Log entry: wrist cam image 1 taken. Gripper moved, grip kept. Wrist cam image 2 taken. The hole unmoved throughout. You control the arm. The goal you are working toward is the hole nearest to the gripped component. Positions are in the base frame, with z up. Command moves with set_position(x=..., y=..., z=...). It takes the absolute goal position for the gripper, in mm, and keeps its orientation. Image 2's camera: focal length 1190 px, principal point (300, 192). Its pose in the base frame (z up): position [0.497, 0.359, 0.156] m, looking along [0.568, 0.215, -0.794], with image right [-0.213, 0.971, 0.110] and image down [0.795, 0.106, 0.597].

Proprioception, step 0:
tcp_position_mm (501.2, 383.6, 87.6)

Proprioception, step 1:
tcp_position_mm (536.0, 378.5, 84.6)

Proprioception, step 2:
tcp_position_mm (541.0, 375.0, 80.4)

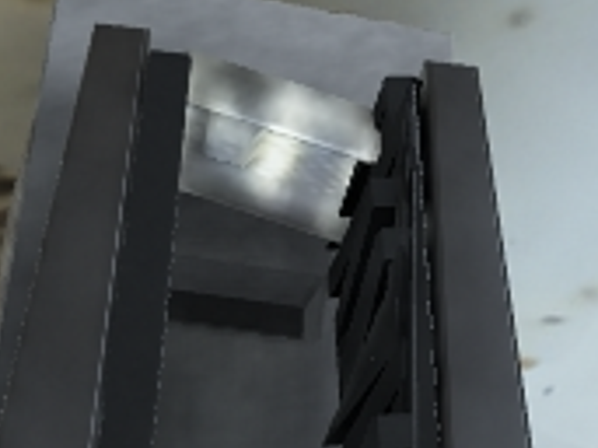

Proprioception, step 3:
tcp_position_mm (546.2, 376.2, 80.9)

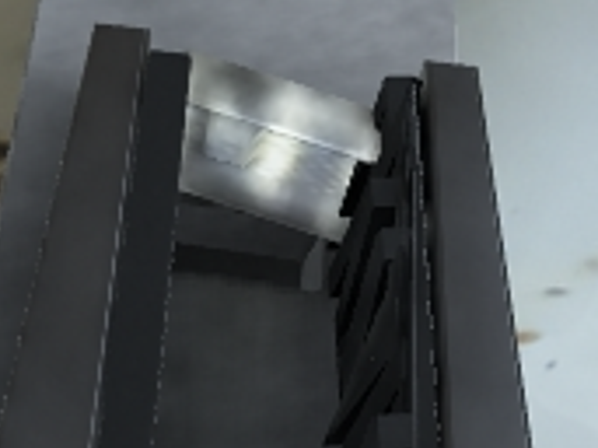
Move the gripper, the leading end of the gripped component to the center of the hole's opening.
set_position(x=552.6, y=374.4, z=79.3)
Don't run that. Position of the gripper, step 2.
(541.0, 375.0, 80.4)
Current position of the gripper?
(546.2, 376.2, 80.9)
